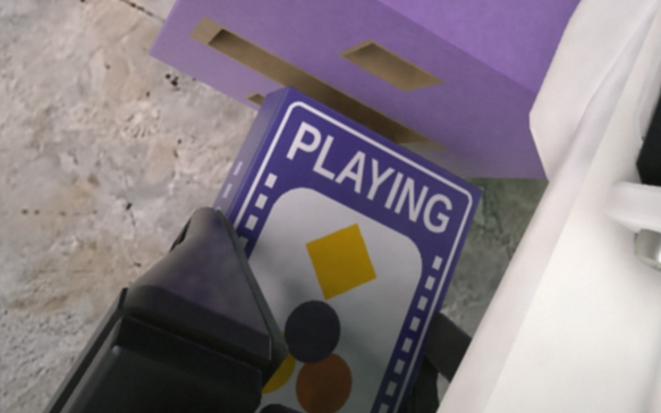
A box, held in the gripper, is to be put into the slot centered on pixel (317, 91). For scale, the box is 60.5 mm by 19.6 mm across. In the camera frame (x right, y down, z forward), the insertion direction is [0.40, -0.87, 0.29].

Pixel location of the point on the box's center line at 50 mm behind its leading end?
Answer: (297, 325)

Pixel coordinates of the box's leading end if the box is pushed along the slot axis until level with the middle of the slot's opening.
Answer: (383, 120)

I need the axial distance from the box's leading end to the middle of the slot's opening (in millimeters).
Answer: 6.1 mm

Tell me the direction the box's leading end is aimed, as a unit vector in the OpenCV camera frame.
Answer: [0.40, -0.87, 0.30]

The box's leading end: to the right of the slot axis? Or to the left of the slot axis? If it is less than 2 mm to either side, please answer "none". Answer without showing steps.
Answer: Right

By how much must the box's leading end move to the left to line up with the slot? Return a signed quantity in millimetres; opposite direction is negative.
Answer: 19.5

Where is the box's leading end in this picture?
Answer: (374, 140)

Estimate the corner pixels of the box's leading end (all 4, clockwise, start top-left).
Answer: (266, 92), (288, 83), (484, 189), (446, 187)

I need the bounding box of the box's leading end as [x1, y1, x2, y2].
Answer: [266, 83, 484, 189]

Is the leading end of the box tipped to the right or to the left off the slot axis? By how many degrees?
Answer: 0°

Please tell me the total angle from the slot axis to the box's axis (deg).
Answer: 0°
